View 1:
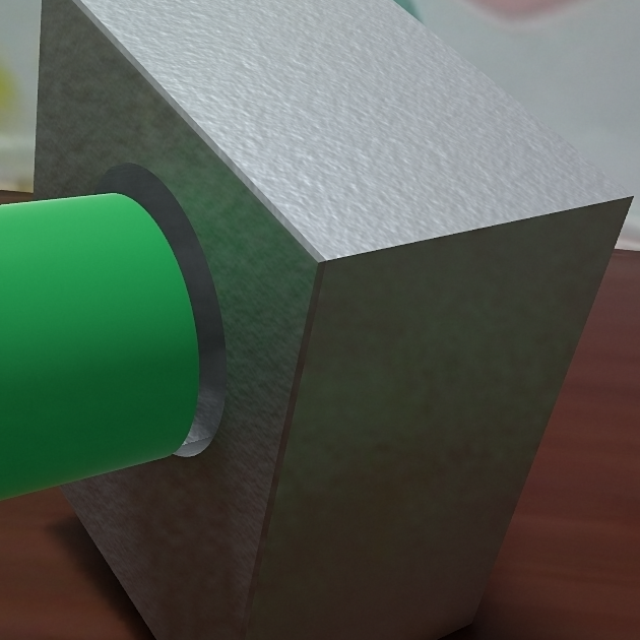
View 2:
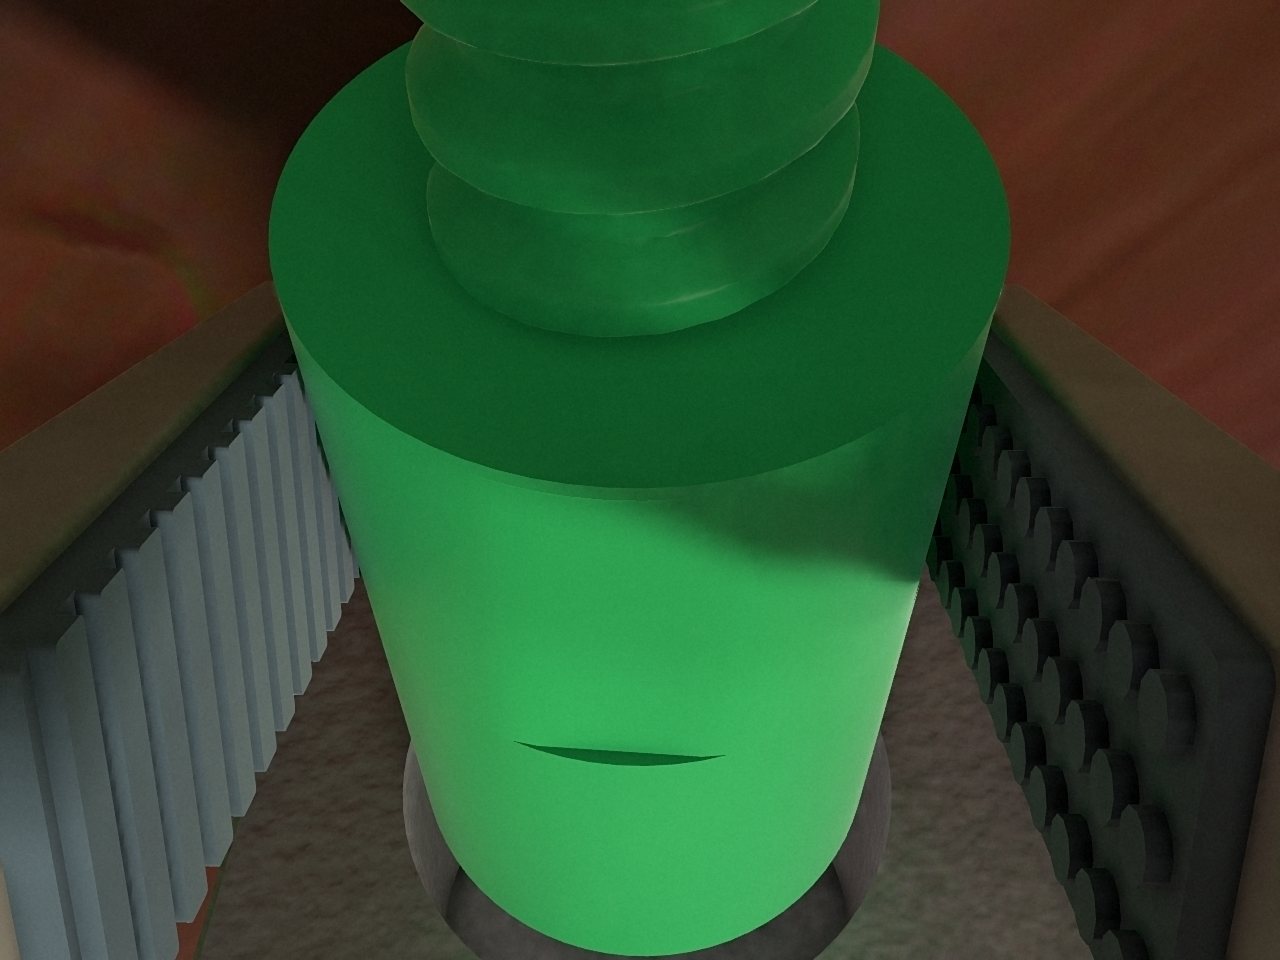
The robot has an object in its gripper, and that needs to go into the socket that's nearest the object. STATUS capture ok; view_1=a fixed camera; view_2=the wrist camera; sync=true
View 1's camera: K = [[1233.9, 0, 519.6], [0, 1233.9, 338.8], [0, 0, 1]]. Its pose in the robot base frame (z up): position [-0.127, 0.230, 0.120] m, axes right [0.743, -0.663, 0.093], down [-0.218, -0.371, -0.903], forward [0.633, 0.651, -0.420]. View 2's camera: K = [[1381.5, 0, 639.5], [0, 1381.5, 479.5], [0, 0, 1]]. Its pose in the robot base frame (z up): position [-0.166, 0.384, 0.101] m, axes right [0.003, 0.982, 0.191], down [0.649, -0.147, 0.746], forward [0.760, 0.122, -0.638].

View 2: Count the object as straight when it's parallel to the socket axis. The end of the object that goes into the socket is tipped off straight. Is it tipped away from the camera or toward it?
away
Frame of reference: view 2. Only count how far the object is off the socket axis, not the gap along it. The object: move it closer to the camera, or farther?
Closer
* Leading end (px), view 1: (131, 327)
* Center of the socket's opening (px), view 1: (151, 312)
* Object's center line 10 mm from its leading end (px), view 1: (69, 338)
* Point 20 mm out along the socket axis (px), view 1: (24, 340)
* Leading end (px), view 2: (644, 736)
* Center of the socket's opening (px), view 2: (647, 771)
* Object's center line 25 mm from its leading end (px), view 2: (643, 594)
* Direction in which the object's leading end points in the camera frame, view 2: [0.01, 0.61, 0.79]
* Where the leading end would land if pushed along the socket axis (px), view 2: (644, 753)
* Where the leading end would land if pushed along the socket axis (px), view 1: (151, 323)
